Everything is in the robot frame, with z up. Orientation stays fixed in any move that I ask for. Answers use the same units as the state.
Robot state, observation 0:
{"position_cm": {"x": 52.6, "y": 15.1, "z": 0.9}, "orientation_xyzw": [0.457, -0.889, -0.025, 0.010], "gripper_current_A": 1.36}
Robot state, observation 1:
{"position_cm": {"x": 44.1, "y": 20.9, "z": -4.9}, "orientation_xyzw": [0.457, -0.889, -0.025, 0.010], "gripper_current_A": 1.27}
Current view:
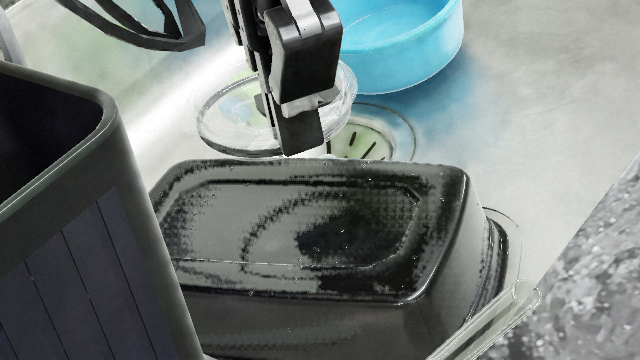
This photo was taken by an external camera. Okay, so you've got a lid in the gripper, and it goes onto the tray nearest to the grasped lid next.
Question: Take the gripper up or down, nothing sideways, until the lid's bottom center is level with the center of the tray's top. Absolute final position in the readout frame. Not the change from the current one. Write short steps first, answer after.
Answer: Now at {"x": 44.1, "y": 20.9, "z": -4.9}
Move by {"x": 0.0, "y": 0.0, "z": -3.7}
x: 44.1 + 0.0 = 44.1
y: 20.9 + 0.0 = 20.9
z: -4.9 - 3.7 = -8.6
Answer: {"x": 44.1, "y": 20.9, "z": -8.6}
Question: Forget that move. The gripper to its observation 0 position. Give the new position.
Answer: {"x": 52.6, "y": 15.1, "z": 0.9}
